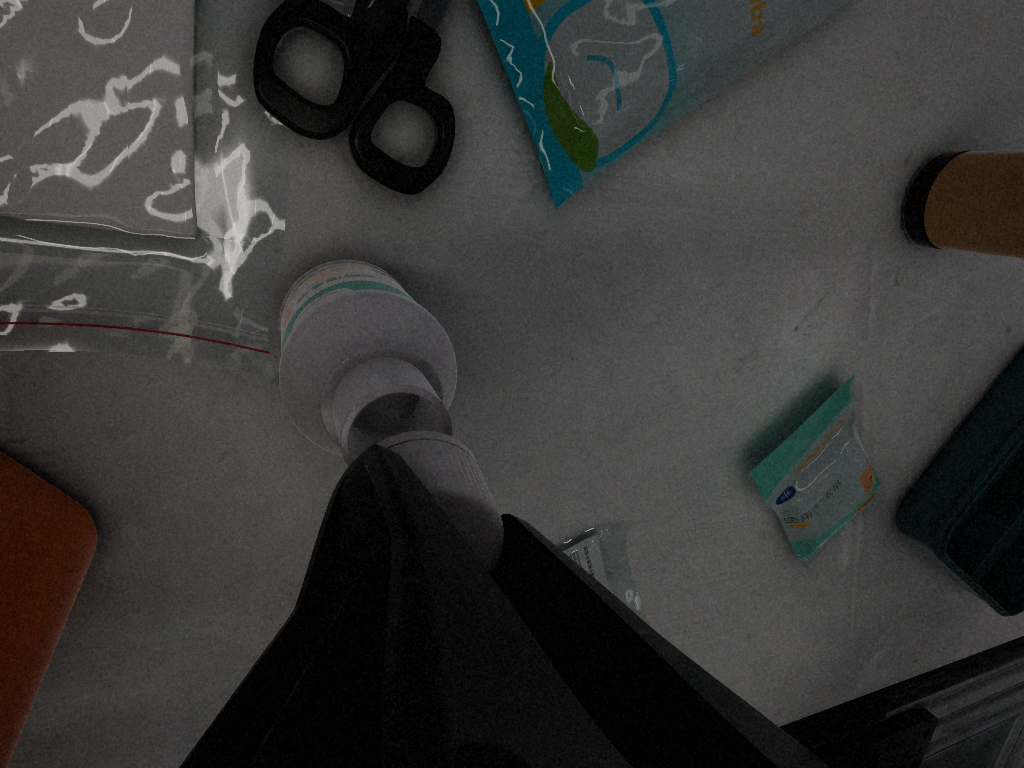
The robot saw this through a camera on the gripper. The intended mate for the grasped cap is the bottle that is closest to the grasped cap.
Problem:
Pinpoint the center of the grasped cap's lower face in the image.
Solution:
(414, 488)
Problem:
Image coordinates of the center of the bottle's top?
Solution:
(398, 437)
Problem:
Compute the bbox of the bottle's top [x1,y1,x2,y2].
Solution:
[339, 384, 453, 487]
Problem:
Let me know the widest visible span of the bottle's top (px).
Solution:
115 px
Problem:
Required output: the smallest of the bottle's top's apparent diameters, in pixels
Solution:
99 px
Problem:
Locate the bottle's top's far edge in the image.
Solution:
(417, 482)
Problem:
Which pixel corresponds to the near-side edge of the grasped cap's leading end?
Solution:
(391, 435)
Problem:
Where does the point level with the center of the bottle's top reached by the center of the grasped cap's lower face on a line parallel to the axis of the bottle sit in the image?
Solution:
(411, 482)
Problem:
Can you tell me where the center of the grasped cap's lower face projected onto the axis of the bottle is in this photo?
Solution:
(400, 443)
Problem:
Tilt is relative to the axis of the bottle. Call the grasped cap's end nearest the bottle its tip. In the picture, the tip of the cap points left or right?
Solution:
right
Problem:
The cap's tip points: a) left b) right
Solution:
b
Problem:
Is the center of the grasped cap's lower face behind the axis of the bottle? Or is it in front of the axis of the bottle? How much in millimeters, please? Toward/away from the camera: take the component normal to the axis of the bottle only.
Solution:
Behind, 11.1 mm
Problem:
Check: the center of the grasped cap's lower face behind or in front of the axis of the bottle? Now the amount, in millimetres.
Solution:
Behind, 11.1 mm
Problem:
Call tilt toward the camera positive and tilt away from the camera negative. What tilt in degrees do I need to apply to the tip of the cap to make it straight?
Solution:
-4.7°
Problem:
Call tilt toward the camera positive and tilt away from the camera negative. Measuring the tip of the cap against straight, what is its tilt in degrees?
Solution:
+4.7°
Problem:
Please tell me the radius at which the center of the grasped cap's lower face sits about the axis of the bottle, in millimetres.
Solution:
11.1 mm
